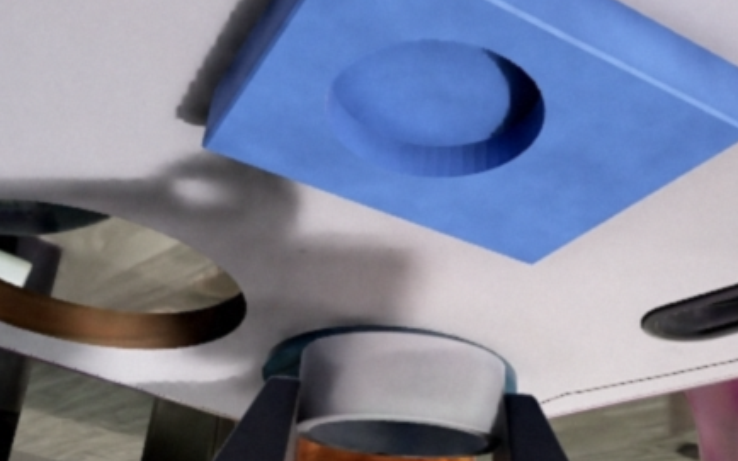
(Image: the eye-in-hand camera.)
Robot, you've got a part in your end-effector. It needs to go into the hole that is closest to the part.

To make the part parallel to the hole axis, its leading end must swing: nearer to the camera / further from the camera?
further
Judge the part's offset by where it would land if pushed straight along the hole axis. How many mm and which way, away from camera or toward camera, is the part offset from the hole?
12 mm away from the camera.
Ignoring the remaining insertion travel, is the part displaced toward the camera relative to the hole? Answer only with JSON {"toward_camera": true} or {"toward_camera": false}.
{"toward_camera": false}
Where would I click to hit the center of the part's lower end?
[403, 362]
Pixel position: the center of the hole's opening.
[433, 116]
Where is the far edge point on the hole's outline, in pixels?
[429, 177]
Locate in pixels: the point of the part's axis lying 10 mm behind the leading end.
[397, 438]
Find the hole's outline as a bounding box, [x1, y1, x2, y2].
[324, 40, 545, 177]
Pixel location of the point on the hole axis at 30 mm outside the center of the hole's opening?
[423, 308]
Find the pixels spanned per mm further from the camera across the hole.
4.3
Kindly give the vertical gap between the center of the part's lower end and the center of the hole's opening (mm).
33
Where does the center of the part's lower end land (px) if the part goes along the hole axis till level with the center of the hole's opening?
[416, 162]
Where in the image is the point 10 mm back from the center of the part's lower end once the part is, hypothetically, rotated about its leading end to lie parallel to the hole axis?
[398, 436]
